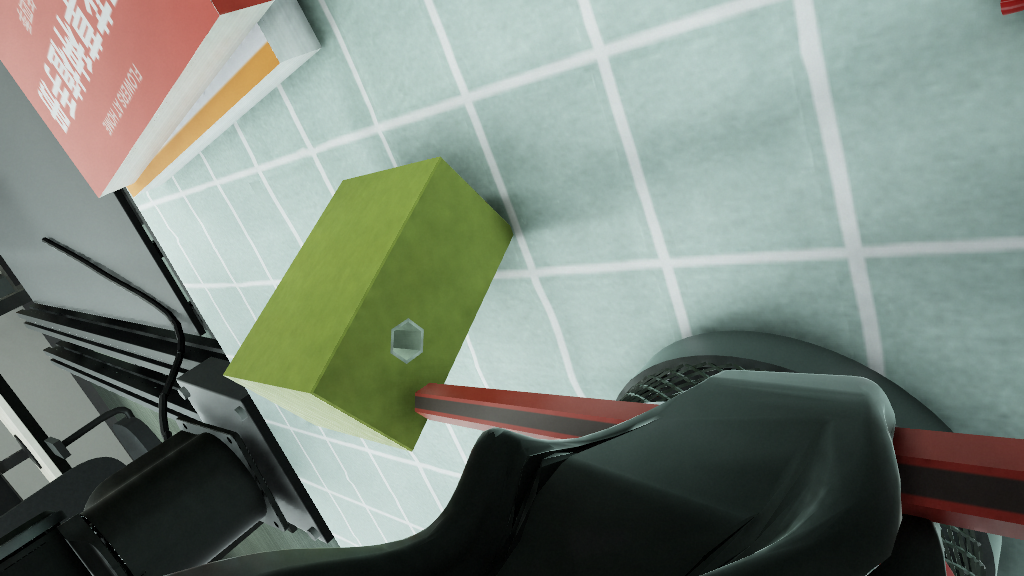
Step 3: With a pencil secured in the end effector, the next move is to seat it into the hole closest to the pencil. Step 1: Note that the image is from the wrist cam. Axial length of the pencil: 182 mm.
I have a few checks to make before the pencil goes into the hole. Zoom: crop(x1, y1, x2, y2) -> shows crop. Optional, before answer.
crop(340, 290, 590, 540)
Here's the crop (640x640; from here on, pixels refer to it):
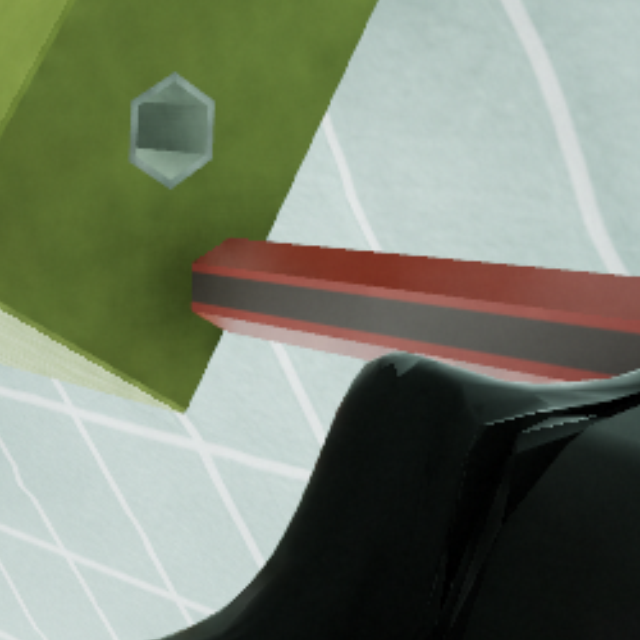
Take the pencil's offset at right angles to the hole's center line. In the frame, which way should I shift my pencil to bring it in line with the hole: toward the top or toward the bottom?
top
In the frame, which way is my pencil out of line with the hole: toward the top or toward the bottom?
bottom
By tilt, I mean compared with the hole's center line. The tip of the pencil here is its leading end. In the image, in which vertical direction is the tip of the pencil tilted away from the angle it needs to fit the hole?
Down
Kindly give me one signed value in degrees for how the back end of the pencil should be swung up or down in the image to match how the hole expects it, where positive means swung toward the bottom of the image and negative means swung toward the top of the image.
+2°
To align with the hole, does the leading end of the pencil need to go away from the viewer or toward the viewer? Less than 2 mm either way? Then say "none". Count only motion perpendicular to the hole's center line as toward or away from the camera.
Toward
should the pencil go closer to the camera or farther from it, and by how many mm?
closer to the camera, 3.1 mm
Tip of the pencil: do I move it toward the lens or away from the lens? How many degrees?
Toward the lens, 12°
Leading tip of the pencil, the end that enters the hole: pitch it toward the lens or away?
Toward the lens
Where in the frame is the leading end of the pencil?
[229, 284]
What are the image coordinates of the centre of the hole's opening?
[172, 130]
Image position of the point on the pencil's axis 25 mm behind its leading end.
[379, 307]
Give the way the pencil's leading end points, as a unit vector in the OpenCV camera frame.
[-0.54, 0.08, 0.84]
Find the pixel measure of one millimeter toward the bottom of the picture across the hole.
11.4
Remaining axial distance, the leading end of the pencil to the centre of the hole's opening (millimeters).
7.0 mm
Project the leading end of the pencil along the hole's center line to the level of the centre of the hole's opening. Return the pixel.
[180, 276]
